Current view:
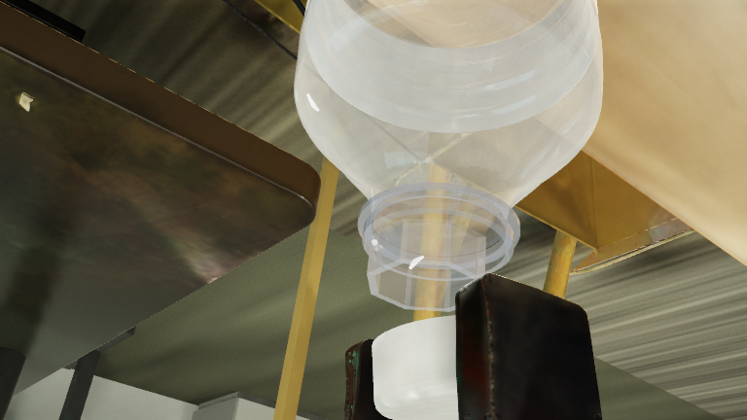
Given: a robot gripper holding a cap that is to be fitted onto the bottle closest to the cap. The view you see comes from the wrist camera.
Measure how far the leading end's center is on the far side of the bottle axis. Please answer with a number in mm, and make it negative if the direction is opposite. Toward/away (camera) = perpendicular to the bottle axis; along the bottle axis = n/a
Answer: 1.6
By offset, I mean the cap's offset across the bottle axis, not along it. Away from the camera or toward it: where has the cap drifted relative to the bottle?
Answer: Away from it
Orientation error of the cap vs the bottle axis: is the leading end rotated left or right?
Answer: Left
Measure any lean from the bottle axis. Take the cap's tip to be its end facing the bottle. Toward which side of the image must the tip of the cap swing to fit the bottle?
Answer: Right
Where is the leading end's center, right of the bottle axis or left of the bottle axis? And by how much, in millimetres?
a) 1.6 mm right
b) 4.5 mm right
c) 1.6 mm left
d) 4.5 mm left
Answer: b
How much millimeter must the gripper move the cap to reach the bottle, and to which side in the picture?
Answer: 4.5 mm to the left
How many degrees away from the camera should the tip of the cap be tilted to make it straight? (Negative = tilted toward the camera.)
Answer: 4°
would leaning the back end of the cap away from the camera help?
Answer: no
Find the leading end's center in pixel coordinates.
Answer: (449,340)
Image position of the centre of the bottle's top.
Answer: (426,287)
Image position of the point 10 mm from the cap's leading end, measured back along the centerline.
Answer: (456,399)
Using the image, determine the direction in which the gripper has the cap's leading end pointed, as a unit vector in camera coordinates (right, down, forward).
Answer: [-0.08, -0.88, 0.46]
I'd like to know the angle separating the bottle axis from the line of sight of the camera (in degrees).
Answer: 65°
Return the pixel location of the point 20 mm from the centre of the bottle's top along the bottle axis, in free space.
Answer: (418,399)
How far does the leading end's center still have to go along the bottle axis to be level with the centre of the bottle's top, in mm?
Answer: 8.9 mm
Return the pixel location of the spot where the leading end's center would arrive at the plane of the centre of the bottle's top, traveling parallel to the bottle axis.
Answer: (451,293)
